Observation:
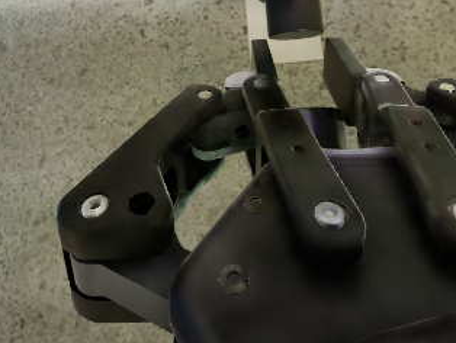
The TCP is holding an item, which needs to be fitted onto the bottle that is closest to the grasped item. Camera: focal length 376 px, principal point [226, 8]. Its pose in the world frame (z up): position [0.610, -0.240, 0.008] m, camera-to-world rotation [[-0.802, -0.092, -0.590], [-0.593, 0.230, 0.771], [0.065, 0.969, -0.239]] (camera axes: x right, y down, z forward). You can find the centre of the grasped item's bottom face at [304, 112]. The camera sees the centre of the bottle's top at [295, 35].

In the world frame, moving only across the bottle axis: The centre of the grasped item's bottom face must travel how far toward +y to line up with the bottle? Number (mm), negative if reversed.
5

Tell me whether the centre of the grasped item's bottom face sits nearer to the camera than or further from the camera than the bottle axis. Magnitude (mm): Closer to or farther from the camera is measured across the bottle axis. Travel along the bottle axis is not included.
Hard to tell from this view: probably between 18 mm nearer and 0 mm. I'd look again from closer, or from another side.

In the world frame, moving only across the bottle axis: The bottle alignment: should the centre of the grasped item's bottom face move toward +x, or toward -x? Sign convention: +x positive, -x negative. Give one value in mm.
-5

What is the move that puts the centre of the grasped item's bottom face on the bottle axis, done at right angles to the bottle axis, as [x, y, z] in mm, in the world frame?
[-5.4, 5.1, 0.0]

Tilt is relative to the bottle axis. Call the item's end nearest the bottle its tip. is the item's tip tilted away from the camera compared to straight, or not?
yes

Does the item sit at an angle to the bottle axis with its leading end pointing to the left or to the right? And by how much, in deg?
right, 1°

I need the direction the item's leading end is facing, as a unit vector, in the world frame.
[-0.13, 0.10, -0.99]

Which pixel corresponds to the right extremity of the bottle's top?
[324, 33]

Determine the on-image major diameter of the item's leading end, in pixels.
75 px

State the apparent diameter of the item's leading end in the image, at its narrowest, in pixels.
10 px

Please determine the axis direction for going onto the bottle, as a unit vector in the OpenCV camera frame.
[-0.07, -0.97, 0.24]

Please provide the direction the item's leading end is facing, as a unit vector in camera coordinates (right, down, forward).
[-0.02, -0.92, 0.39]

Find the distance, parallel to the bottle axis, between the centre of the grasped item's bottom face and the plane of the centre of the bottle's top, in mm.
32 mm

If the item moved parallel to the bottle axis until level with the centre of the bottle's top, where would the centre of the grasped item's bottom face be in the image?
[295, 33]

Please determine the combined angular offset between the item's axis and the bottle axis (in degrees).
10°
